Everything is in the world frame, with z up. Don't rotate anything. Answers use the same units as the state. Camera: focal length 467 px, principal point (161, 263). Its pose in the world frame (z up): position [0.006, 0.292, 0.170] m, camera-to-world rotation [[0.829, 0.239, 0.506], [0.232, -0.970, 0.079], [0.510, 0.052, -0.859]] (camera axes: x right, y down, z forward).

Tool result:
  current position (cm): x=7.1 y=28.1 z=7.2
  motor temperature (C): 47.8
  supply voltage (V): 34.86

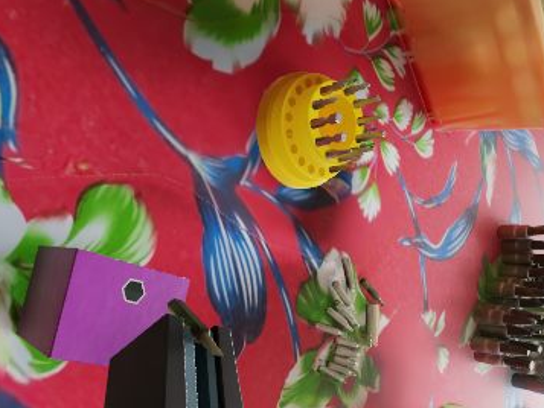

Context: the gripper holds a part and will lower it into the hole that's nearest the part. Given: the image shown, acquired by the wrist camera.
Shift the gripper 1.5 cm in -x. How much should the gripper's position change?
x=-1.5 y=0.0 z=0.0

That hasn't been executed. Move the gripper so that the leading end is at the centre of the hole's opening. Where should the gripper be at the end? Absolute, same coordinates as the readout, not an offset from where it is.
x=7.6 y=28.2 z=4.1
